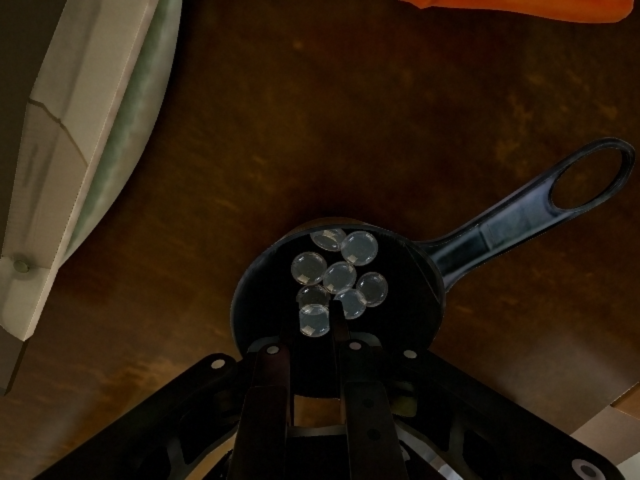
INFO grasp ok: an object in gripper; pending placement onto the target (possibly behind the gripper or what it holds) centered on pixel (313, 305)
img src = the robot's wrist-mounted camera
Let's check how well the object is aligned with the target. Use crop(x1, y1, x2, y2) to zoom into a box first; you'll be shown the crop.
crop(260, 260, 360, 360)
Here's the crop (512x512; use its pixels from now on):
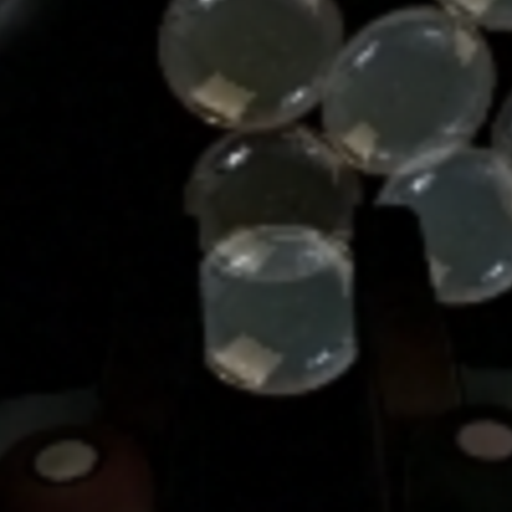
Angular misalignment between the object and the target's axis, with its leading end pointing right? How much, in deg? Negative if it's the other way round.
1
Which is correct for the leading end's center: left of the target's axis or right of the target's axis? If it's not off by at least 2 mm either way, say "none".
none
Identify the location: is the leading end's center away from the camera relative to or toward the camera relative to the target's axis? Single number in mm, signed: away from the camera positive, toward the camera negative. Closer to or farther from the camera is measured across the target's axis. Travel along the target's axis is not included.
4.8
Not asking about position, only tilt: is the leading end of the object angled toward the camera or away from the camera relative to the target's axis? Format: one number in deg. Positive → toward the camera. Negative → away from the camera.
-1
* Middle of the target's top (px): (275, 233)
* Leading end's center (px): (279, 289)
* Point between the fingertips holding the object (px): (280, 301)
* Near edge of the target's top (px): (273, 186)
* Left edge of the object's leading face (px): (193, 293)
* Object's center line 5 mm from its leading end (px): (280, 319)
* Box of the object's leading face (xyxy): [193, 215, 365, 359]
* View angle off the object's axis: 36 degrees
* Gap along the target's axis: 3.0 mm
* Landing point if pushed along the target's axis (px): (278, 271)
